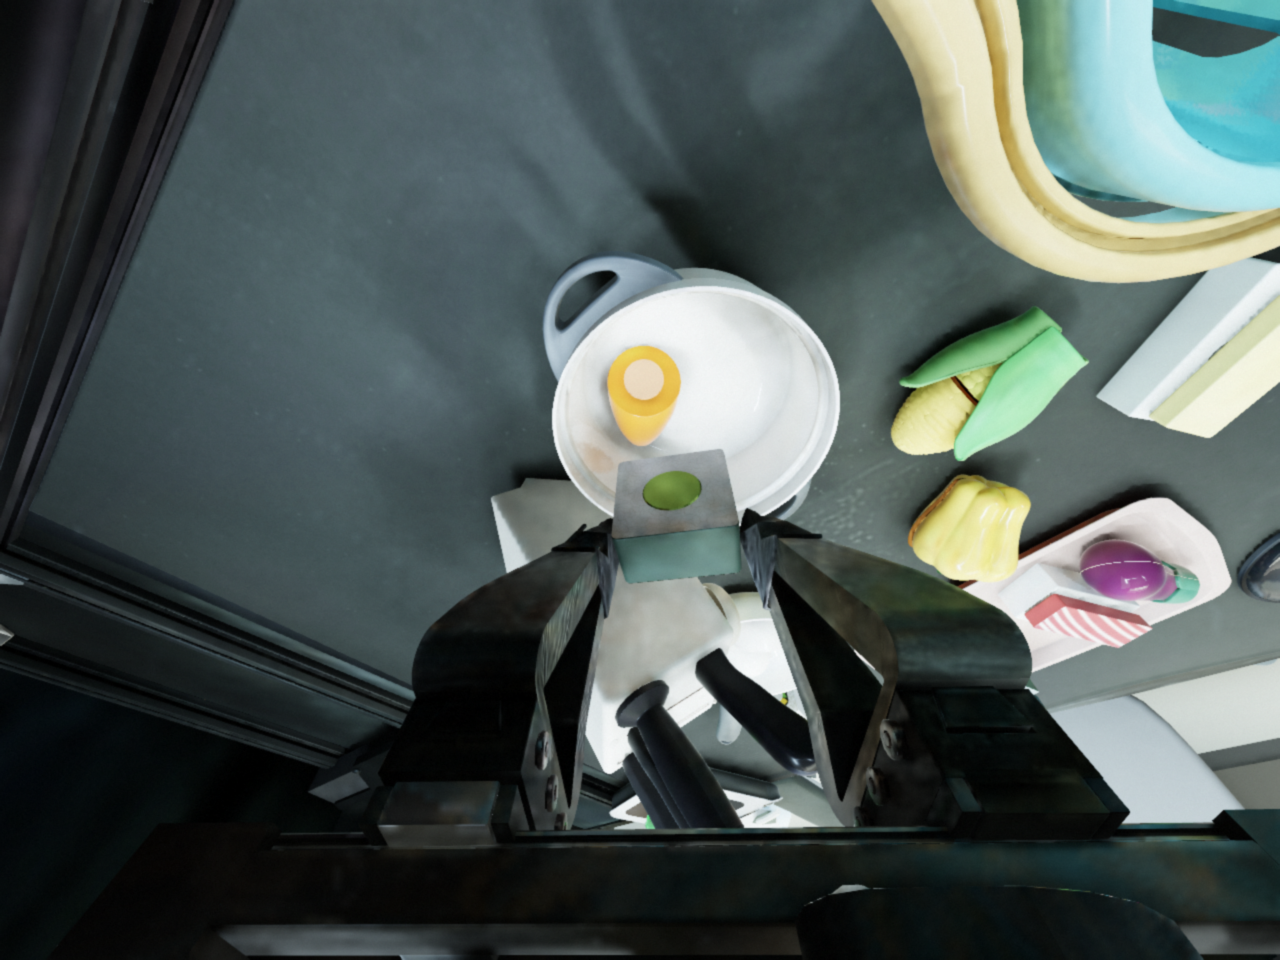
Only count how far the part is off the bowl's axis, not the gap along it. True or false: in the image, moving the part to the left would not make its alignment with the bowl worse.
False

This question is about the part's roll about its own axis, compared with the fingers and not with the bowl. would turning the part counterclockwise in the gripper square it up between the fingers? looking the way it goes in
no

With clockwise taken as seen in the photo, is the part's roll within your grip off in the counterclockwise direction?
Yes

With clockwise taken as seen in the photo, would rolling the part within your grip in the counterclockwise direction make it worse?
Yes

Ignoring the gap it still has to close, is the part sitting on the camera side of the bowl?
Yes

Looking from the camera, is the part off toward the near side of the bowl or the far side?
Near side

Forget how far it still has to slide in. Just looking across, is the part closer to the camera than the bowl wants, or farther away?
closer
